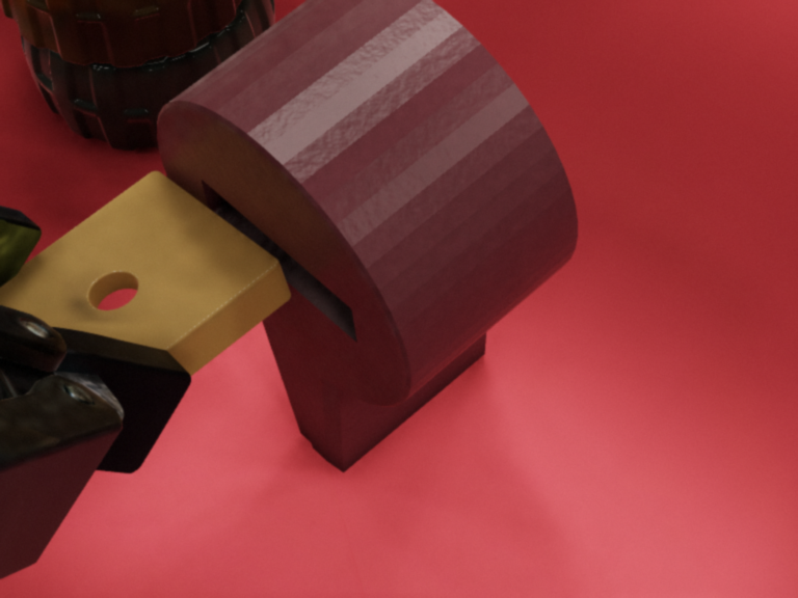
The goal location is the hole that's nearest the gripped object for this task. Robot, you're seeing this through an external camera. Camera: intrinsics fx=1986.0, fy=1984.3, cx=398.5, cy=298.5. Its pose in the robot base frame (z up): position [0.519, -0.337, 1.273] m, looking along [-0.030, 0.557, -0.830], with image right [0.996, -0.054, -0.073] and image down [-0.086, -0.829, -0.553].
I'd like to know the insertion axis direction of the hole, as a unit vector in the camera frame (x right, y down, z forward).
[0.73, -0.60, 0.34]
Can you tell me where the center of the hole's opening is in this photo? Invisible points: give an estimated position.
(278, 259)
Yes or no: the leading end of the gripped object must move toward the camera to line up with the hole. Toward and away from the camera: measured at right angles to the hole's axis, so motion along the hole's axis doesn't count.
Yes
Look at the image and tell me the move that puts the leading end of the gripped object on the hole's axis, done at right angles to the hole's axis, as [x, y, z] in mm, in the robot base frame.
[9.3, -11.0, 3.2]
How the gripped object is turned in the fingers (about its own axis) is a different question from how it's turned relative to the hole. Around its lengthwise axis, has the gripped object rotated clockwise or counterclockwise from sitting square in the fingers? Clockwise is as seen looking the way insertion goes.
Counterclockwise
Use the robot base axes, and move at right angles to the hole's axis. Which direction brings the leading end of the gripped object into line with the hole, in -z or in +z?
+z
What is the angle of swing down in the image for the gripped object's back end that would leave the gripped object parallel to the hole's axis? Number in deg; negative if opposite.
+1
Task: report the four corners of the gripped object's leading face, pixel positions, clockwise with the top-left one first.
(155, 167), (282, 261), (295, 296), (169, 202)
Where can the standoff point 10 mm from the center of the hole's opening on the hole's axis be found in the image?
(236, 292)
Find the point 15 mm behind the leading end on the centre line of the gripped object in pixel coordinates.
(161, 277)
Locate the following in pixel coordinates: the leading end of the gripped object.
(223, 230)
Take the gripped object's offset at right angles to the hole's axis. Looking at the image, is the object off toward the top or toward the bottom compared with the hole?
It's off toward the top of the image.
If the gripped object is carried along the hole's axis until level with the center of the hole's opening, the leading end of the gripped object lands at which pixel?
(229, 225)
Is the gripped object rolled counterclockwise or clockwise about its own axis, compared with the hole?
Counterclockwise
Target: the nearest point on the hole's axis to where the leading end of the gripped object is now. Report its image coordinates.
(271, 264)
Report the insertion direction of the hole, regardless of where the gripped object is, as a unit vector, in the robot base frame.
[0.76, 0.64, 0.00]
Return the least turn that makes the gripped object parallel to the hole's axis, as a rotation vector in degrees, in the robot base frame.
[0, 0, 1]
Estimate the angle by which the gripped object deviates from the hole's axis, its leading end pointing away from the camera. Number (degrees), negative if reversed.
0
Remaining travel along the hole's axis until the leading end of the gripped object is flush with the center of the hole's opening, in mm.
1.6 mm
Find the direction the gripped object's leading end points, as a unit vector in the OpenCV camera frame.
[0.74, -0.59, 0.33]
